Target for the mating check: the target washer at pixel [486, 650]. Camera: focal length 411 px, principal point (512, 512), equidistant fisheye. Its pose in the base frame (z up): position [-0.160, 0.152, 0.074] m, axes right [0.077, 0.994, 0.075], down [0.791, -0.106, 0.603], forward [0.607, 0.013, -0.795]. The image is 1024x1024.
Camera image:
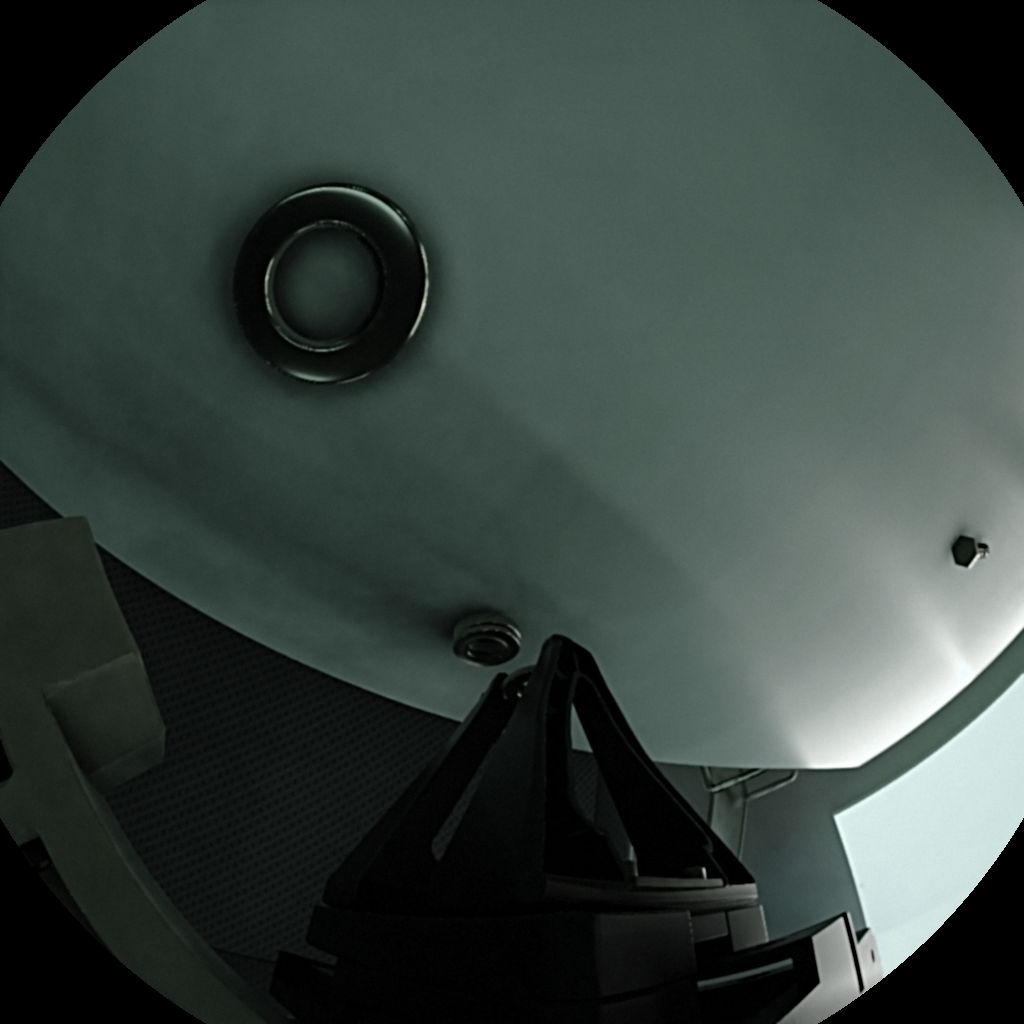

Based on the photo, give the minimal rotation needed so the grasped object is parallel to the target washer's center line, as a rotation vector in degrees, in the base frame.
[1, 3, 0]
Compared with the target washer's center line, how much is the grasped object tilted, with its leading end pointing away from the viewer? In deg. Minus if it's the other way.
3
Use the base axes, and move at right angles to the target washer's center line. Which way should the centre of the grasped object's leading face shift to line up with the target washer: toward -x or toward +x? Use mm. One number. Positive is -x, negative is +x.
-1
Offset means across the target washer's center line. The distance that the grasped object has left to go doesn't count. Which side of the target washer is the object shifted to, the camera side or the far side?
The camera side, 1 mm.
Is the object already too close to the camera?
Yes
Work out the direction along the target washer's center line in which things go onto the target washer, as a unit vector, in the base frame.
[0.00, 0.00, -1.00]
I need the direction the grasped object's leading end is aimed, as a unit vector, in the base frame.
[0.05, -0.02, -1.00]
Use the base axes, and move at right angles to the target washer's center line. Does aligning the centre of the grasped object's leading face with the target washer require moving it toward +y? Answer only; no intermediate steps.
no
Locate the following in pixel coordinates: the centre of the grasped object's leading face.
(537, 683)
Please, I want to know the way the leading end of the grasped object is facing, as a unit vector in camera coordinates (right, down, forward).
[-0.09, -0.56, 0.82]
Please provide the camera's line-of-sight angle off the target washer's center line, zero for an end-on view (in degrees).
56
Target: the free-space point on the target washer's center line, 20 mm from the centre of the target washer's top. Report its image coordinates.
(489, 711)
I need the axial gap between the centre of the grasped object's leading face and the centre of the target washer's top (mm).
13
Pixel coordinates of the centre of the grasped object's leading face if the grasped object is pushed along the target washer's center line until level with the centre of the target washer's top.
(532, 644)
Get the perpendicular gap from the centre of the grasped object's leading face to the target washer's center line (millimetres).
13
